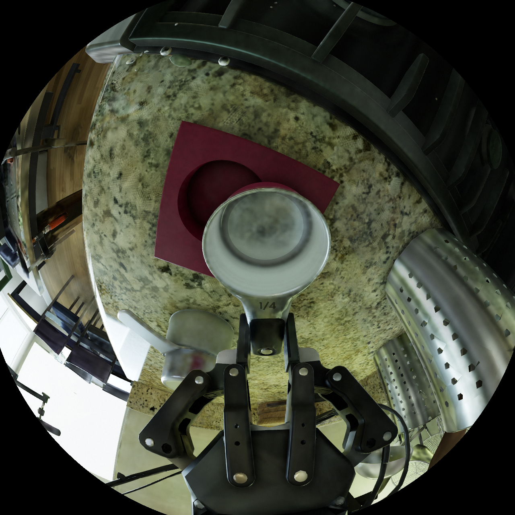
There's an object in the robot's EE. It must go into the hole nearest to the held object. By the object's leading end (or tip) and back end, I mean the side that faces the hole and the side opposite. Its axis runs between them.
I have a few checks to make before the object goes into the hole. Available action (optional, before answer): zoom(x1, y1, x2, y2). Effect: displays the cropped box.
zoom(100, 80, 380, 360)
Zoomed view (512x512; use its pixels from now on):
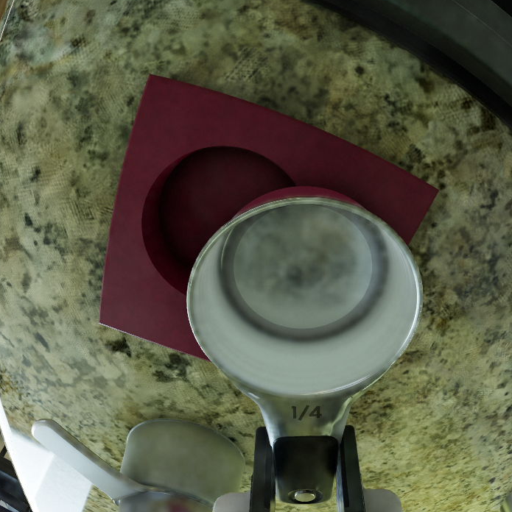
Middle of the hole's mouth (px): x=222, y=232
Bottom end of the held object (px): x=303, y=270
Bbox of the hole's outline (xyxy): [141, 146, 308, 305]
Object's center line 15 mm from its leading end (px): x=304, y=295
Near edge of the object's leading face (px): x=323, y=187
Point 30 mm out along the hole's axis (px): x=203, y=270
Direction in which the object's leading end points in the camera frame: [0.01, -0.58, 0.82]
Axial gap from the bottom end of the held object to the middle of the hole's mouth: 11.6 mm
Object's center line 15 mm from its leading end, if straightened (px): x=305, y=294
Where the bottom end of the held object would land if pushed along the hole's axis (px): x=301, y=256
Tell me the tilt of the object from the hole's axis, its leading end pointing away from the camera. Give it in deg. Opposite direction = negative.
-1
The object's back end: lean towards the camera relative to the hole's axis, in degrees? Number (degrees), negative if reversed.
-1
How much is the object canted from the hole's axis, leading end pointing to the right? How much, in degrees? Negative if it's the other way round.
1
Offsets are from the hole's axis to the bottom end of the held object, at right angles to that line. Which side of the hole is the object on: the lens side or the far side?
the far side
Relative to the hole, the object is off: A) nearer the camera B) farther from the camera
B
